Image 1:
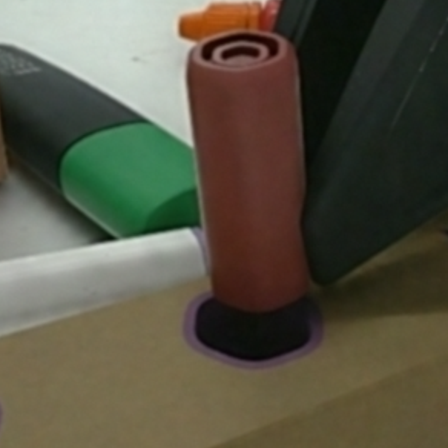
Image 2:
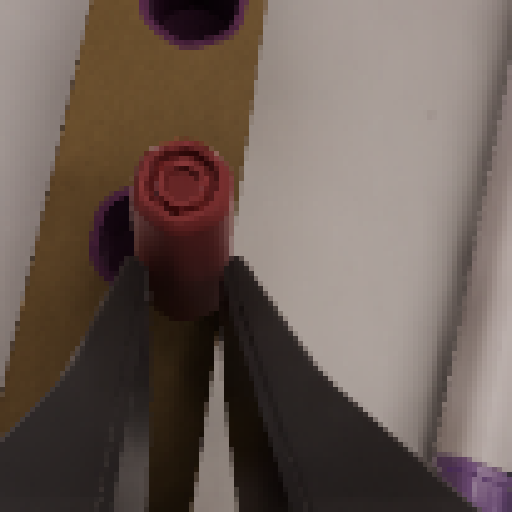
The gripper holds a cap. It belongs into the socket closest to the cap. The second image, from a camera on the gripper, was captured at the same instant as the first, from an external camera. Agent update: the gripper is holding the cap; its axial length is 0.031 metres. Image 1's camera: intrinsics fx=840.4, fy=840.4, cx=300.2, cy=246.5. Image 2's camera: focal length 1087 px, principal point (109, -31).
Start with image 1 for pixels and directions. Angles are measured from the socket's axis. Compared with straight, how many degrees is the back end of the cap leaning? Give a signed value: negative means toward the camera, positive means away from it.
-5.7°
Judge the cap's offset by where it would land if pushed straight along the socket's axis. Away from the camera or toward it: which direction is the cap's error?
Away from the camera.
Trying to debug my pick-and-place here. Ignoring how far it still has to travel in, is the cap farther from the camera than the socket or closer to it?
Farther
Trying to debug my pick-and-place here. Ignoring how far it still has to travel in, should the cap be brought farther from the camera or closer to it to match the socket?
Closer
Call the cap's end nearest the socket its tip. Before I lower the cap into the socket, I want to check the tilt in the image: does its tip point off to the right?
Yes
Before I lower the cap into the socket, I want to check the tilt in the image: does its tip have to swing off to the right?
No
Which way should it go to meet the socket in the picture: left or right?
Left
